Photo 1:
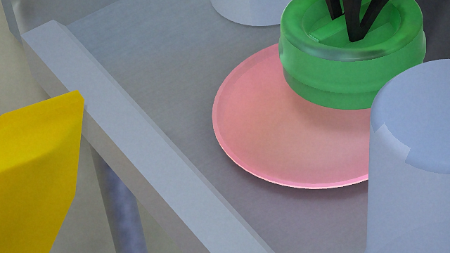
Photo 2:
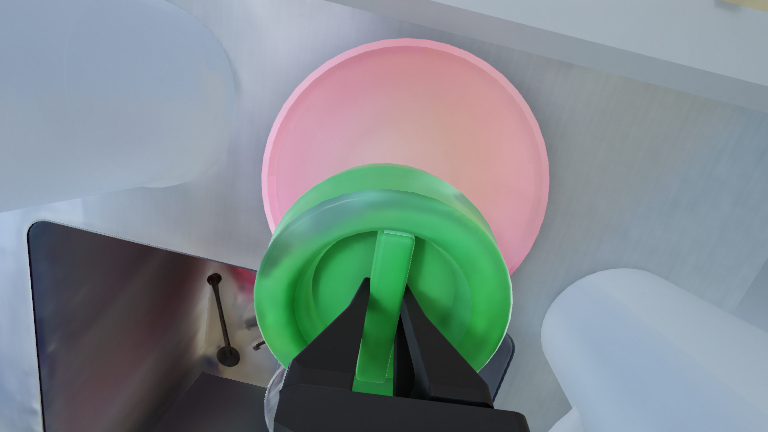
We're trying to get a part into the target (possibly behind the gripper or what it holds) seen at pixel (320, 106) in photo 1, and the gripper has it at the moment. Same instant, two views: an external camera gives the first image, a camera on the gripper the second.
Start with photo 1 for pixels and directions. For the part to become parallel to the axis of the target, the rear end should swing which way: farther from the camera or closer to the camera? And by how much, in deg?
5 deg closer
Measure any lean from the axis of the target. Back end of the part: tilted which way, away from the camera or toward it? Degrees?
Away from the camera, 5°
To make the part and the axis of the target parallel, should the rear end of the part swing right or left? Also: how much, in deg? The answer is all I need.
1 deg left
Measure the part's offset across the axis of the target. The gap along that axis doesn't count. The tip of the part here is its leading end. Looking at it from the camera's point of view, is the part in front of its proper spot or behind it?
behind
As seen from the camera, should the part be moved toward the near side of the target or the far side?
near
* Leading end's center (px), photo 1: [352, 66]
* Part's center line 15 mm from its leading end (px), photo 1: [352, 53]
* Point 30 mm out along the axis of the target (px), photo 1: [318, 82]
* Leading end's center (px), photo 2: [383, 260]
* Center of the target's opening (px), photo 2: [401, 197]
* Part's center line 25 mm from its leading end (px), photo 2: [383, 282]
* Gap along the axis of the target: 30 mm
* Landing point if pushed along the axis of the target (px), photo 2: [386, 243]
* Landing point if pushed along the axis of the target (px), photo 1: [353, 90]
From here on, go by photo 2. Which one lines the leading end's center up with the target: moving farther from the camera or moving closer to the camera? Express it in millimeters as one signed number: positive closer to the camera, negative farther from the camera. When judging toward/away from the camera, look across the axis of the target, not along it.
35
